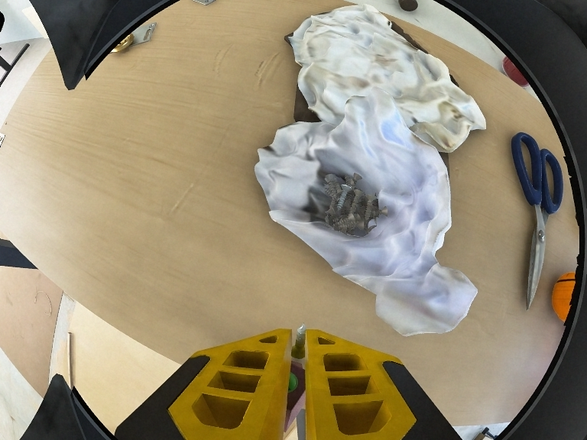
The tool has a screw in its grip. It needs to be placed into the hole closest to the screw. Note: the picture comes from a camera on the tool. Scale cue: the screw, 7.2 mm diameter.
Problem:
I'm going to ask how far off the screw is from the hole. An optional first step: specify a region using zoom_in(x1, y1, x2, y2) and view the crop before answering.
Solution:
zoom_in(240, 300, 340, 400)
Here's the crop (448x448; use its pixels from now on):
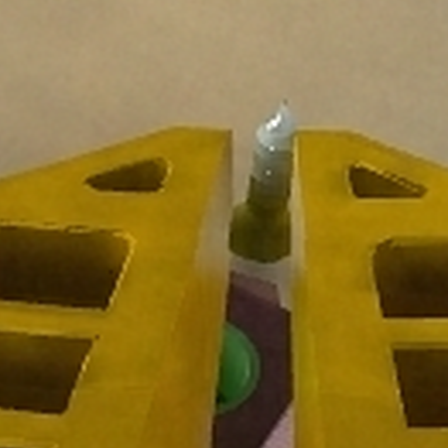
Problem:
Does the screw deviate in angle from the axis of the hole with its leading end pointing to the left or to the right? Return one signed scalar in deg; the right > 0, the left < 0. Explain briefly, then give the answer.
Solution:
Leading end at (260, 238)
10 mm back along its center line: (275, 157)
If it were straight, that would be at (277, 156)
The difference has a component of 2.0 px to the left
At about 12.37 px/mm, that's 2.0 / 12.37 = 0.2 mm
Its tail end leans asin(0.2 / 10) = 1° that way, so its leading end points to the right
=> 1
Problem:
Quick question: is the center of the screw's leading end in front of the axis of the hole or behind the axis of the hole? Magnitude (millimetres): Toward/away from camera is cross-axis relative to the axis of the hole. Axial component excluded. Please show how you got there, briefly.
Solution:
Leading end at (260, 238), hole at (191, 362)
Gap along the axis ≈ 16.0 mm
Pushed straight in, it lands at (236, 346)
Its miss has a component of 23.8 px away from the viewer
Scale that way ≈ 8.02 px/mm
Offset = 23.8 / 8.02 = 3.0 mm
=> Behind, 3.0 mm
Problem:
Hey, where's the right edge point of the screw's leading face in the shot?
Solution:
(301, 244)
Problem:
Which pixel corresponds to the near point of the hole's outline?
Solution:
(181, 407)
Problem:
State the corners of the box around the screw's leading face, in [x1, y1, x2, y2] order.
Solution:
[218, 208, 301, 268]
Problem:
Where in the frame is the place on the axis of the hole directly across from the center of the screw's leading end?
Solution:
(210, 254)
